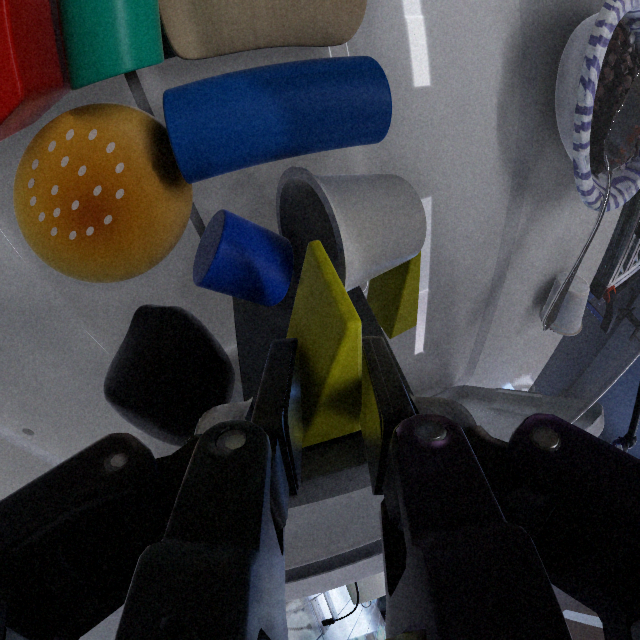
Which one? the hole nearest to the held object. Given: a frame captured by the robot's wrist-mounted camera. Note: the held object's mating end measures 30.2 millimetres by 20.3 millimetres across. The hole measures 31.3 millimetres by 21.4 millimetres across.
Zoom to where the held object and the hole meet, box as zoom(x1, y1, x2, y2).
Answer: zoom(170, 230, 460, 520)
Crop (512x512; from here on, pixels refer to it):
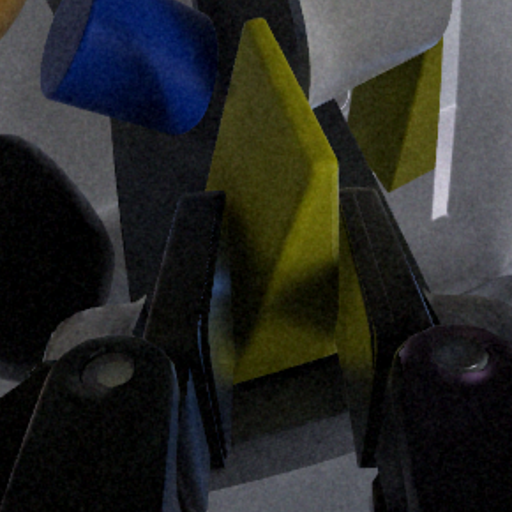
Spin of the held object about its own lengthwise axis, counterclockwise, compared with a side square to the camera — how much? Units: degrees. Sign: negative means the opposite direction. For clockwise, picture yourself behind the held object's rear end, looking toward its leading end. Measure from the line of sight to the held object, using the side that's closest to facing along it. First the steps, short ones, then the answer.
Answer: Across its leading end, its midline runs from (207, 313) to (312, 281)
Square to the camera, that would run from (207, 311) to (313, 283)
So it's rolled about 2° counterclockwise
=> 2
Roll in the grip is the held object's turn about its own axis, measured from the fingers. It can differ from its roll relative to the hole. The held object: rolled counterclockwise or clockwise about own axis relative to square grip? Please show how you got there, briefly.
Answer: Across its leading end, its midline runs from (207, 313) to (312, 281)
Square in the fingers, that would run from (206, 302) to (315, 292)
So it's rolled about 13° counterclockwise
=> Counterclockwise
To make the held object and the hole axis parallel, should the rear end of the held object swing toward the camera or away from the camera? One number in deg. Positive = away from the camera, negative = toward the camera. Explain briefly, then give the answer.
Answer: Leading end at (260, 297)
30 mm back along its center line: (231, 191)
If it were straight, that would be at (231, 197)
The difference has a component of 5.4 px away from the camera
At about 5.68 px/mm, that's 5.4 / 5.68 = 1.0 mm
Its rear end leans asin(1.0 / 30) = 2° that way, so its leading end points toward the camera
=> -2
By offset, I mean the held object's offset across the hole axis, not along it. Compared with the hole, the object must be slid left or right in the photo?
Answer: Right
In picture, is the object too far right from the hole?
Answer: No
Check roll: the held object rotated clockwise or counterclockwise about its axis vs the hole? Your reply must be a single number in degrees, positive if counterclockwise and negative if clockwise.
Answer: 1
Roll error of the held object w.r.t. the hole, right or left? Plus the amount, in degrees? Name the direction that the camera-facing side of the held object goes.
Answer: Right, 1°
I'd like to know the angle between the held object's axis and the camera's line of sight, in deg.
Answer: 30°
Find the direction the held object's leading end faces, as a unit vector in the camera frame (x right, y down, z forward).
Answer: [0.13, 0.68, 0.73]
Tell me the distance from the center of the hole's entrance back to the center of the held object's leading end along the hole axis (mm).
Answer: 1.5 mm
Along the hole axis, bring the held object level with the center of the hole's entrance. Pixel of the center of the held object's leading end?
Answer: (261, 301)
